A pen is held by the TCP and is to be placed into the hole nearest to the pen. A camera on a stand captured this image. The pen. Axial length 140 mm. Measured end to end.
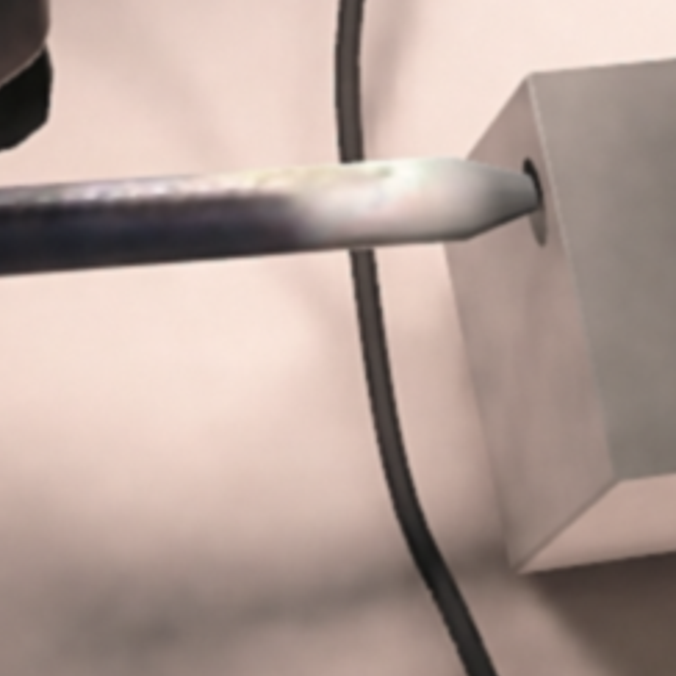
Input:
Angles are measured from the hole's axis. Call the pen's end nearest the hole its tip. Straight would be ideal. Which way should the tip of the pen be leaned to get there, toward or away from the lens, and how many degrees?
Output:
Toward the lens, 7°
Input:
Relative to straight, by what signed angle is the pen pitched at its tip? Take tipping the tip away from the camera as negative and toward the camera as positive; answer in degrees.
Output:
-7°
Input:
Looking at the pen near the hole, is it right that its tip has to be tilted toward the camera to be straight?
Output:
Yes
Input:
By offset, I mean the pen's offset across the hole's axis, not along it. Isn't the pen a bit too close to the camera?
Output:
Yes
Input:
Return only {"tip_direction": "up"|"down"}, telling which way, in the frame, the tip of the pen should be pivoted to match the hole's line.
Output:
{"tip_direction": "up"}
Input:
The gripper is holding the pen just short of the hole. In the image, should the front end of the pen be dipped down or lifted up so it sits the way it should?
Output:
up
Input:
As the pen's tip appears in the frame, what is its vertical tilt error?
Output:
Tip tilted down
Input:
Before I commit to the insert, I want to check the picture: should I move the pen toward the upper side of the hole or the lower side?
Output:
Move it toward the lower side in the picture.
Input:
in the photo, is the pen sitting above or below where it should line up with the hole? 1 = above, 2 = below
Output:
1
